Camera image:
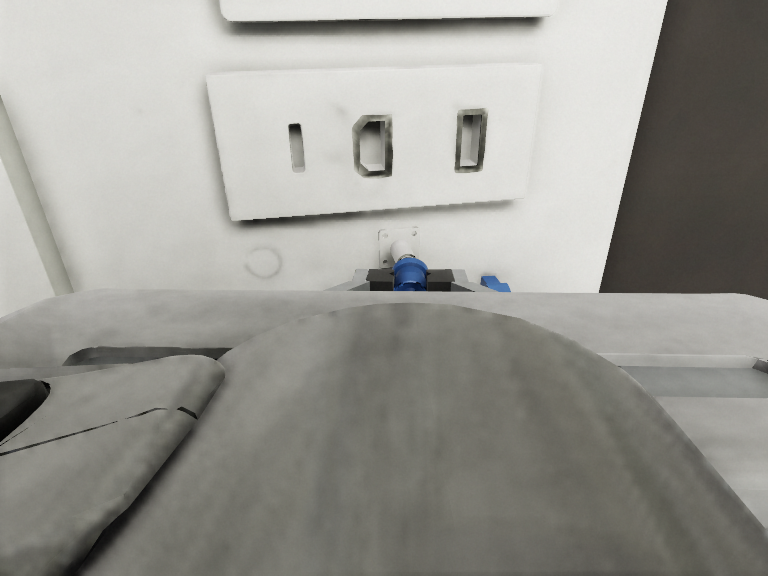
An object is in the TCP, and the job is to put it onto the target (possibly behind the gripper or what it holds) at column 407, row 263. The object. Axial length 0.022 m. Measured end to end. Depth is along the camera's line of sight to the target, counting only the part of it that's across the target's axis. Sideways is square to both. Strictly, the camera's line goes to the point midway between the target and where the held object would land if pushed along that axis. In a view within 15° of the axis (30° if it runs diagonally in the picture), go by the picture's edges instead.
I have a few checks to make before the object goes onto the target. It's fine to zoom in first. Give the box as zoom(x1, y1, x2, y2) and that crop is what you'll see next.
zoom(370, 230, 470, 330)
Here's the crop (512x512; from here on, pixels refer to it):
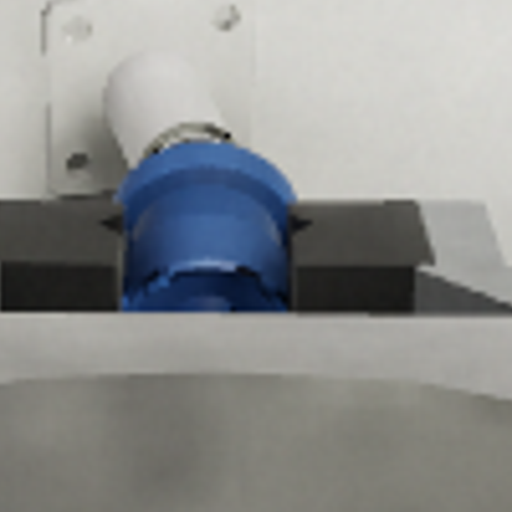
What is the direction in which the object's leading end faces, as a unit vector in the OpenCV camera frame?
[0.04, -0.61, 0.79]
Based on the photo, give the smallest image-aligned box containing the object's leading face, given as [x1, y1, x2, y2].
[110, 137, 300, 290]
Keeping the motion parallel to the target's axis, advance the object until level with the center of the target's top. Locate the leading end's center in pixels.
(198, 201)
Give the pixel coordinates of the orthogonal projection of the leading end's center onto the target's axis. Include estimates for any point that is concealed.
(199, 187)
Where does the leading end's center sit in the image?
(205, 215)
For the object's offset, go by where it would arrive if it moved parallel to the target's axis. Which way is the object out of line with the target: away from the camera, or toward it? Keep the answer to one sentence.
It is out of line away from the camera.
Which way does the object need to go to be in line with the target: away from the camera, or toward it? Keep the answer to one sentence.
It needs to go toward the camera.
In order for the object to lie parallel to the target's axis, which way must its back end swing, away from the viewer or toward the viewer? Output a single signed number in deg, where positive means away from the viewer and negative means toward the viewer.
-2
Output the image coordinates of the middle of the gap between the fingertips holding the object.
(205, 289)
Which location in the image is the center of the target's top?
(192, 173)
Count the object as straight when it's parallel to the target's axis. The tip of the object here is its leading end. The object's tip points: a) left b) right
b
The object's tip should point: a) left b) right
a
